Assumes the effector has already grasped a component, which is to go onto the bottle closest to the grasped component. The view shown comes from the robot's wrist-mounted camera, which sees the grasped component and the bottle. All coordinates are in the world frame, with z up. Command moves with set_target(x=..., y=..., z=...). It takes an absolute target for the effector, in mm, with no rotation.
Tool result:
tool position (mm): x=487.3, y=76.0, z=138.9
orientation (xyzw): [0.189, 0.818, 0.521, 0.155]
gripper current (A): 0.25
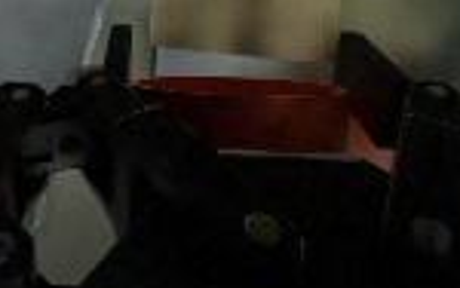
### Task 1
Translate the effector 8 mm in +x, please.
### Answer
set_target(x=495.3, y=76.0, z=138.9)
